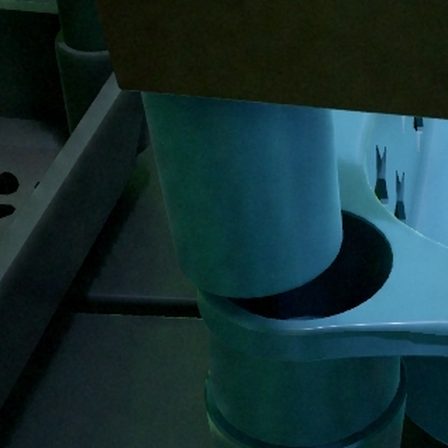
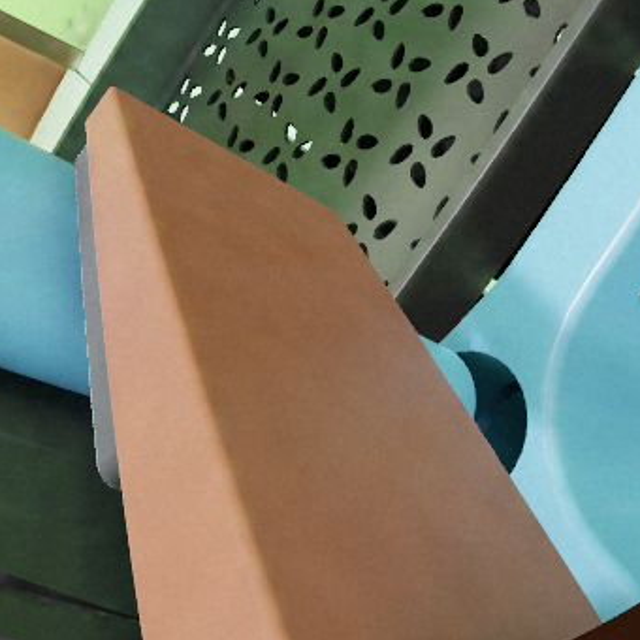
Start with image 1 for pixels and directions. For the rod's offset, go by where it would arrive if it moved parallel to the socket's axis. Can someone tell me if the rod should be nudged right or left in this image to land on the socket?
It should be nudged right.
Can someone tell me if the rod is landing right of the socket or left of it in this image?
It's landing left of it.
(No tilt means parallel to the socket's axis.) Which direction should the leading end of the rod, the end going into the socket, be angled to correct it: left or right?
left
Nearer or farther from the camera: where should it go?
farther
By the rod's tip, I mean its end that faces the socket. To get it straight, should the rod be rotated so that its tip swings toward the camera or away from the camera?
Away from the camera
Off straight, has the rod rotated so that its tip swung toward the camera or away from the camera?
Toward the camera
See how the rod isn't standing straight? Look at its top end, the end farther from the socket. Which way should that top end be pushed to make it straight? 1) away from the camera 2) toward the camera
2
